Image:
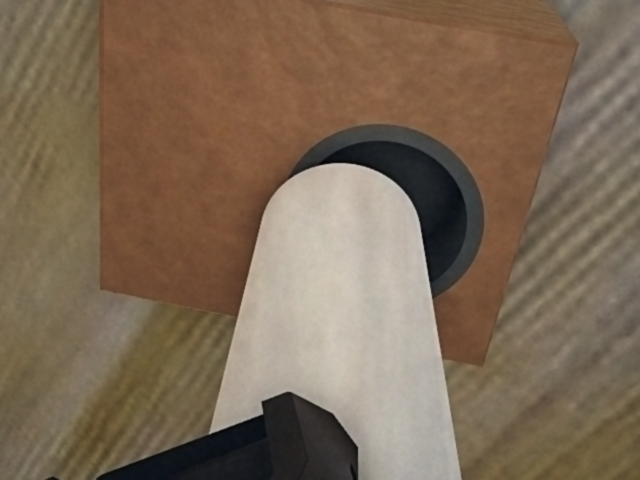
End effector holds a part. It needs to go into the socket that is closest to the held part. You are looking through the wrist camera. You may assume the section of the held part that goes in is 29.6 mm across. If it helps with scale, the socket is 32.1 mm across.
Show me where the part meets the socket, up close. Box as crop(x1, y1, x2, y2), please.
crop(130, 90, 520, 480)
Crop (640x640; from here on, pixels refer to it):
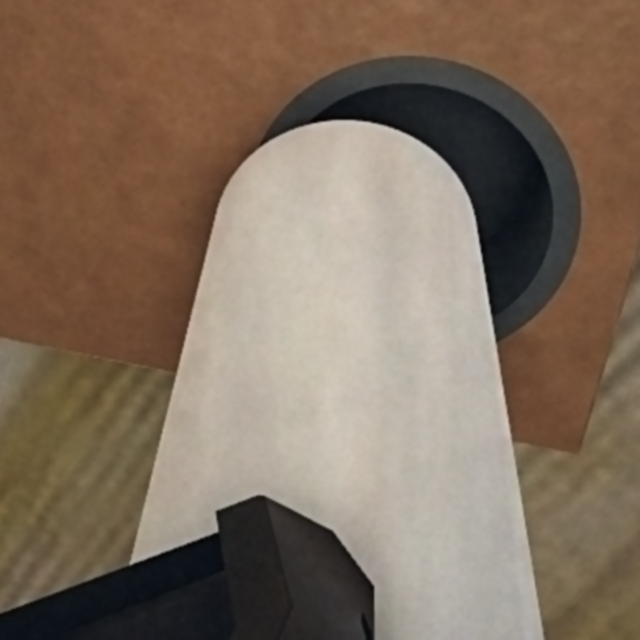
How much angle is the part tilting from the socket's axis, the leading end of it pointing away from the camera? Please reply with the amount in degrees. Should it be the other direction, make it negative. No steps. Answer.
0
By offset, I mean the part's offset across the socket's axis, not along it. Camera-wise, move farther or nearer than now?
Nearer
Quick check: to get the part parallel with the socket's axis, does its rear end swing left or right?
left
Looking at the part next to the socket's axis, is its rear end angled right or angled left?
right
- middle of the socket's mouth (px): (410, 216)
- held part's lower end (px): (345, 241)
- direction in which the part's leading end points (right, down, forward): [0.04, -0.47, 0.88]
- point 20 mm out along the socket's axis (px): (394, 302)
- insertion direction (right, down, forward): [0.15, -0.45, 0.88]
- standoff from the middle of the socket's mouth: 4.4 mm
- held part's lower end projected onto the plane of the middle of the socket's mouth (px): (349, 224)
